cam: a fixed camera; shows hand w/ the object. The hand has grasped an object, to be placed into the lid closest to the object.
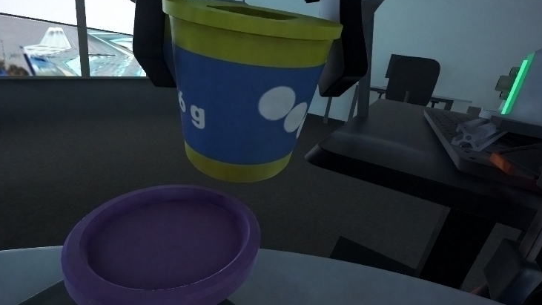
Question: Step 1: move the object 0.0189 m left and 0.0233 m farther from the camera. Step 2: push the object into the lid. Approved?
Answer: Not yet. That move goes the wrong way. Swing the object's back end 12° farther from the camera, pivoting on its leading end. Shift the object 0.0189 m left and 0.0233 m closer to the camera. Then guide it straight in.
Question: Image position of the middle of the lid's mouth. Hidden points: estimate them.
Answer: (173, 224)
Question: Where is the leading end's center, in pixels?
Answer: (239, 151)
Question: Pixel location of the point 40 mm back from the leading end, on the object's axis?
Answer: (251, 36)
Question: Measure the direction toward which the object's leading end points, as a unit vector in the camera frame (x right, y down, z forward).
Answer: [-0.14, 0.85, 0.51]
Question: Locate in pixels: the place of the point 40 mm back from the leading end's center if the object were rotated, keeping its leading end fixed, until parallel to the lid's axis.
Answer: (252, 35)
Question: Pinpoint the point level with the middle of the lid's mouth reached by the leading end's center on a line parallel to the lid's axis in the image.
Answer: (234, 188)
